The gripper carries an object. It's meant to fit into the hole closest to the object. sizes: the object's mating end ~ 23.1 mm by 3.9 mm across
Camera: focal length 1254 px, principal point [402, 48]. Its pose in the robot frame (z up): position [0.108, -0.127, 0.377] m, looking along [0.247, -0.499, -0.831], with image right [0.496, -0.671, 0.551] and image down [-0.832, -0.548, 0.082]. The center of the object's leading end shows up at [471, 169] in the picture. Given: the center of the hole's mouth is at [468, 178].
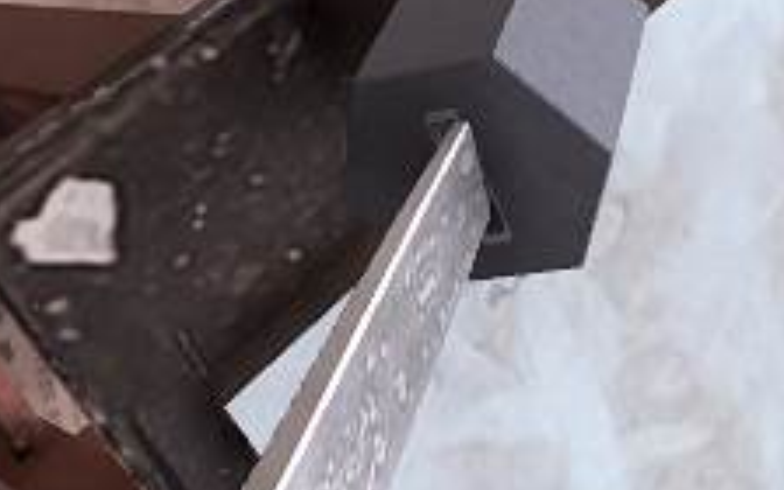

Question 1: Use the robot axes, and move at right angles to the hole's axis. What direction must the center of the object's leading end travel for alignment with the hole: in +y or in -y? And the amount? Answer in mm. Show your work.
Move right ≈ 0.1 mm, along [0.14, -0.78, 0.61]
Move away from the camera ≈ 6.4 mm, along [-0.62, -0.55, -0.56]
y: 0.1 × -0.78 + 6.4 × -0.55 = -3.6 mm
=> 3.6 mm -y
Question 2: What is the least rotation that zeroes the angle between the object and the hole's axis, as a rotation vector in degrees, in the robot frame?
[1, 4, -1]
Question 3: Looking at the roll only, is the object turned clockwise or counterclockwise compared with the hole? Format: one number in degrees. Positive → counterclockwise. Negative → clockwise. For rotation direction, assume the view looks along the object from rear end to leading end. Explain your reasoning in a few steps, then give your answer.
Across its leading end, its midline runs from [462, 169] to [480, 170]
Matched to the hole, that would run from [463, 170] to [480, 168]
So it's rolled about 11° clockwise
=> -11
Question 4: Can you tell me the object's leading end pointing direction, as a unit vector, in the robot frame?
[0.82, -0.30, -0.50]
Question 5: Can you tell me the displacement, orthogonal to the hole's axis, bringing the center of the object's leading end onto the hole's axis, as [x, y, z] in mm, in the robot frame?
[-3.9, -3.6, -3.5]
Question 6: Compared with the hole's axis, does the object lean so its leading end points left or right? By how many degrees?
3° right
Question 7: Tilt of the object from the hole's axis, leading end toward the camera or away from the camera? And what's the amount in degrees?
4° toward
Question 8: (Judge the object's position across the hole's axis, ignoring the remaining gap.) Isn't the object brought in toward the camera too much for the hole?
Yes
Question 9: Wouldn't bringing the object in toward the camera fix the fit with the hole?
No
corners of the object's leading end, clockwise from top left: [451, 121], [469, 121], [491, 216], [474, 215]
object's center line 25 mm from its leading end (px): [422, 276]
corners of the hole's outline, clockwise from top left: [428, 122], [456, 117], [507, 232], [480, 236]
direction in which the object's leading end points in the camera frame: [0.33, -0.56, 0.76]
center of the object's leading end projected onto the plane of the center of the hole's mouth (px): [478, 151]
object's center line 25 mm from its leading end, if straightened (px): [432, 271]
